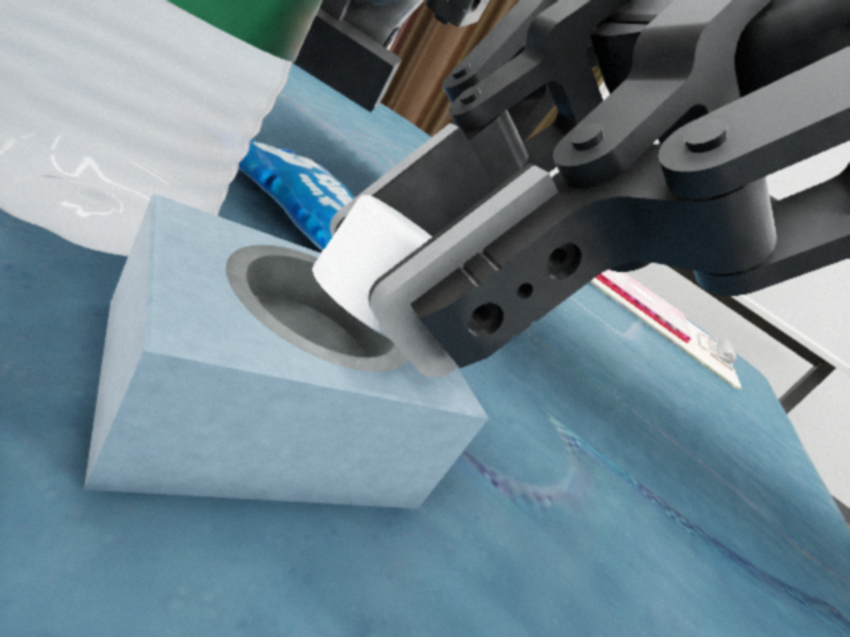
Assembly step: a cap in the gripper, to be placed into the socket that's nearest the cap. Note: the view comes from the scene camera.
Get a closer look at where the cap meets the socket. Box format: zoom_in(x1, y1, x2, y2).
zoom_in(170, 90, 600, 520)
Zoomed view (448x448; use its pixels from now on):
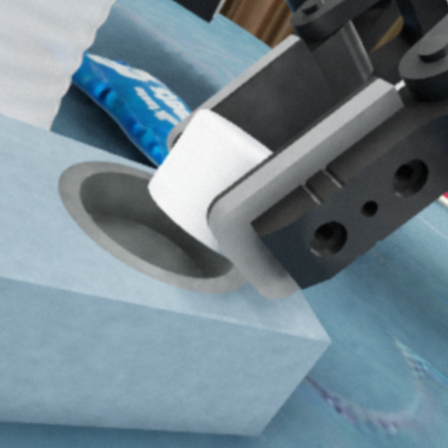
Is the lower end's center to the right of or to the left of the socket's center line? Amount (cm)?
0.86 cm right
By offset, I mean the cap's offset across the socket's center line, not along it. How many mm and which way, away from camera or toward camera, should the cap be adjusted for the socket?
1.1 mm away from the camera.
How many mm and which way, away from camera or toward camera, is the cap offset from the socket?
1.1 mm toward the camera.
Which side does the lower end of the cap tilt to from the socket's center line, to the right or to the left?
Left
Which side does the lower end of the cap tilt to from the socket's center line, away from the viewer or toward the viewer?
Toward
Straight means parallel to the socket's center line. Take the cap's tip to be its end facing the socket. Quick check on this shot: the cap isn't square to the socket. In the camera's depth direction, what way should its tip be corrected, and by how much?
Away from the camera, 9.5°
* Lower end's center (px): (208, 226)
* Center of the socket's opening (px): (162, 221)
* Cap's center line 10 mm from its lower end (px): (237, 188)
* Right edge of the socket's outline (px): (236, 264)
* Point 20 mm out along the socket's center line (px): (208, 140)
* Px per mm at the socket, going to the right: 4.9
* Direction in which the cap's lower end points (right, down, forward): [-0.61, 0.77, 0.19]
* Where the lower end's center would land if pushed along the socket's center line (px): (197, 244)
